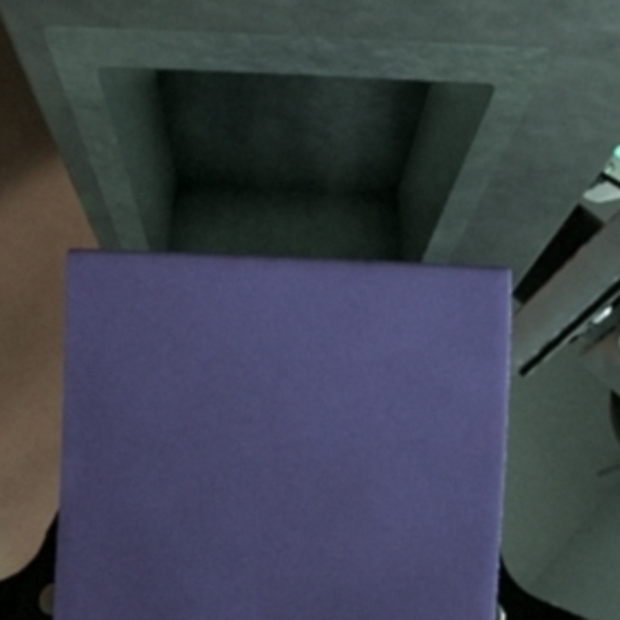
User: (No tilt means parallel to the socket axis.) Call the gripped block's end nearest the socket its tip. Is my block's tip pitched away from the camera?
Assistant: No.
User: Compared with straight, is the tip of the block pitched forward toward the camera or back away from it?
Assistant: The tip is pitched forward toward the camera.
